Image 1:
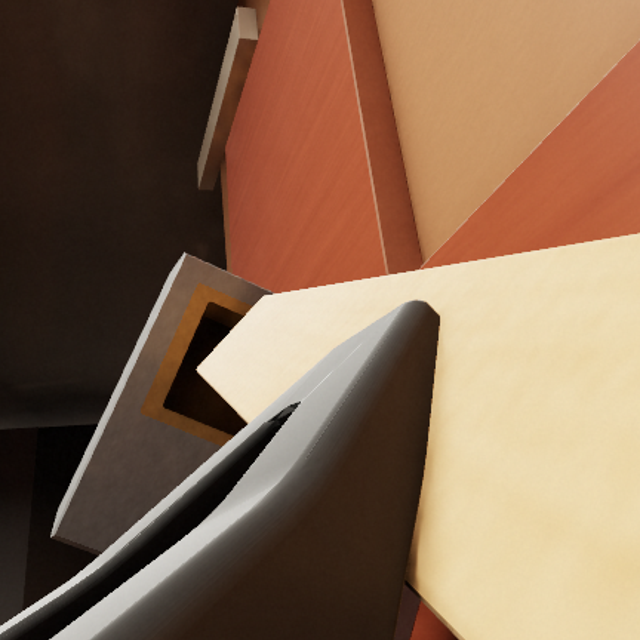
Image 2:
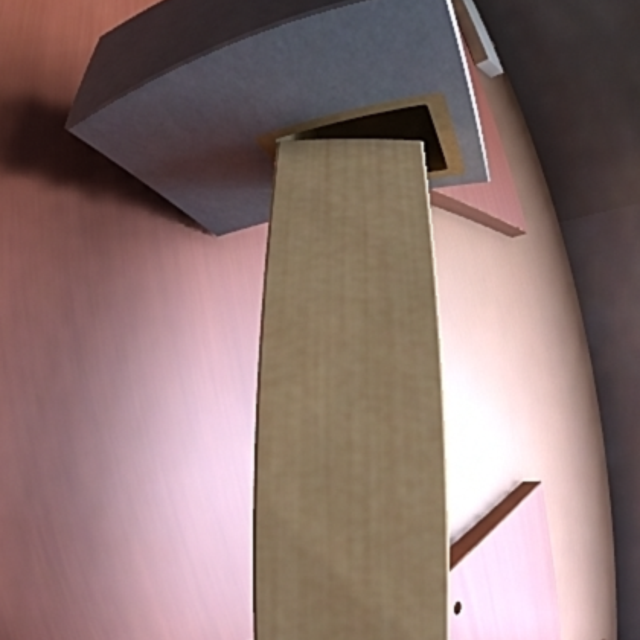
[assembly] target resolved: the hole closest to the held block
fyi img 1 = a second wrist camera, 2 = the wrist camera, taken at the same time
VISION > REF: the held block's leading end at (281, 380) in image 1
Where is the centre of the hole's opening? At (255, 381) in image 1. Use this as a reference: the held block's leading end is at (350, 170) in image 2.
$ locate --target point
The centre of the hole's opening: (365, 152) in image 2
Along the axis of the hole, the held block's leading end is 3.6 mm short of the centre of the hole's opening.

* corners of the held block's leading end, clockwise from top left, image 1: (263, 294), (362, 389), (298, 468), (195, 369)
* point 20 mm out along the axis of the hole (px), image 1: (272, 381)
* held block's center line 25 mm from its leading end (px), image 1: (300, 388)
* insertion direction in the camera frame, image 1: [-0.30, 0.27, 0.91]
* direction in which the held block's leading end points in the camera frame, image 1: [-0.25, 0.19, 0.95]
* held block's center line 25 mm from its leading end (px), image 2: (350, 236)
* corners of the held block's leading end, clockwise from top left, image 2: (277, 140), (422, 139), (412, 200), (287, 200)
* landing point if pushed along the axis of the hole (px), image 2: (349, 161)
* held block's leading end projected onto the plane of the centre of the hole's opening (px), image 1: (278, 380)
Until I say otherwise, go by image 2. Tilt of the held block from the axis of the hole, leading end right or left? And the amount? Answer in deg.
1° right
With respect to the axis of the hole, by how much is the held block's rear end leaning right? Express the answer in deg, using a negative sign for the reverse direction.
-1
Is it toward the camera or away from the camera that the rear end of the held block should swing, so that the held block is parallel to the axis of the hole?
away
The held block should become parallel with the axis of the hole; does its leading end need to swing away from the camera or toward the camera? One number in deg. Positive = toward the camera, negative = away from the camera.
6
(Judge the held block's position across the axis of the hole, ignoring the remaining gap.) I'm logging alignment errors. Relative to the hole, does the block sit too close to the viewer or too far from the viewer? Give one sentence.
It sits too far from the viewer.
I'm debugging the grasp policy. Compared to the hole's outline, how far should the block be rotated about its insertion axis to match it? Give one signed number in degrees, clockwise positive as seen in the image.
-20°
